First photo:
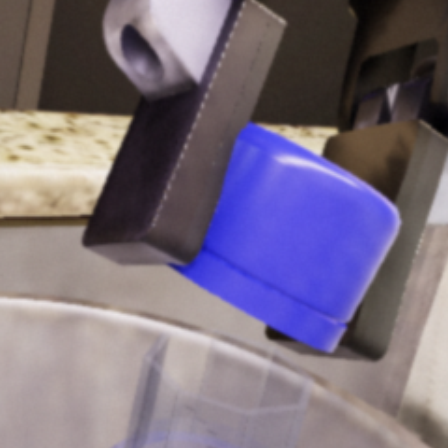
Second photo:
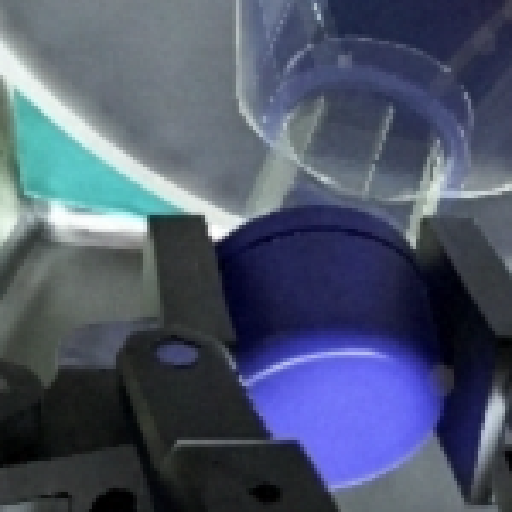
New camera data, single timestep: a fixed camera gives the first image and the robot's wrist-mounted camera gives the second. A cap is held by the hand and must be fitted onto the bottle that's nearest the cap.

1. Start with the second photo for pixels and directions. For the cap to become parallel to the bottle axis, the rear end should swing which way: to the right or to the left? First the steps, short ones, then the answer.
Leading end at (305, 295)
20 mm back along its center line: (323, 409)
If it were straight, that would be at (262, 411)
The difference has a component of 57.0 px to the right
At about 8.08 px/mm, that's 57.0 / 8.08 = 7.1 mm
Its rear end leans asin(7.1 / 20) = 21° that way, so its leading end points to the left
Final answer: left

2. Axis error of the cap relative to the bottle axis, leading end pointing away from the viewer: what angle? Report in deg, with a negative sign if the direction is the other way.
9

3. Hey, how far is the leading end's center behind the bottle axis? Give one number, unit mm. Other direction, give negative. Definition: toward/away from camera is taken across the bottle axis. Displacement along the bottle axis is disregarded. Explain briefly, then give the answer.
The second photo: leading end at (305, 295), bottle at (329, 249)
The first photo: leading end at (236, 295), bottle at (230, 368)
Let g be the gap along the axis, d the offset away from the second photo's camera, and s the offset to the right in the second photo
s ≈ -0.9 mm
In the second photo it looks 6.7 mm out along the axis: 0.74 g + 0.67 d = 6.7
In the first photo it looks 10.3 mm out along the axis: 0.9 g - 0.39 d + 0.18 s = 10.3
Solving: g = 10.8 mm, d = -1.9 mm
Final answer: -1.9
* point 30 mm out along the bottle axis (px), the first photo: (277, 176)
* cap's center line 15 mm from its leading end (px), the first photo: (287, 206)
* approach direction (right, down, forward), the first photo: [-0.20, 0.94, 0.28]
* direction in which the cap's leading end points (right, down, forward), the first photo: [-0.49, 0.87, 0.03]
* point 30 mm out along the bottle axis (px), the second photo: (268, 416)
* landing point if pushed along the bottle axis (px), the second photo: (325, 239)
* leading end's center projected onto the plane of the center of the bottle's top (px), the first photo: (220, 361)

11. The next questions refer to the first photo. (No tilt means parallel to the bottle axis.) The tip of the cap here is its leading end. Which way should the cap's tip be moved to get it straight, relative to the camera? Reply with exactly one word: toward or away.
away

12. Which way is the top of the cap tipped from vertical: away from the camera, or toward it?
away

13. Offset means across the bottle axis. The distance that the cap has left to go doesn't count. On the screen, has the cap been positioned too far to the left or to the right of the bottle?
It has been positioned too far to the left.

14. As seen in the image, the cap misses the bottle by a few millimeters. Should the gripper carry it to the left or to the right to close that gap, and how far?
To the right, 1.6 mm
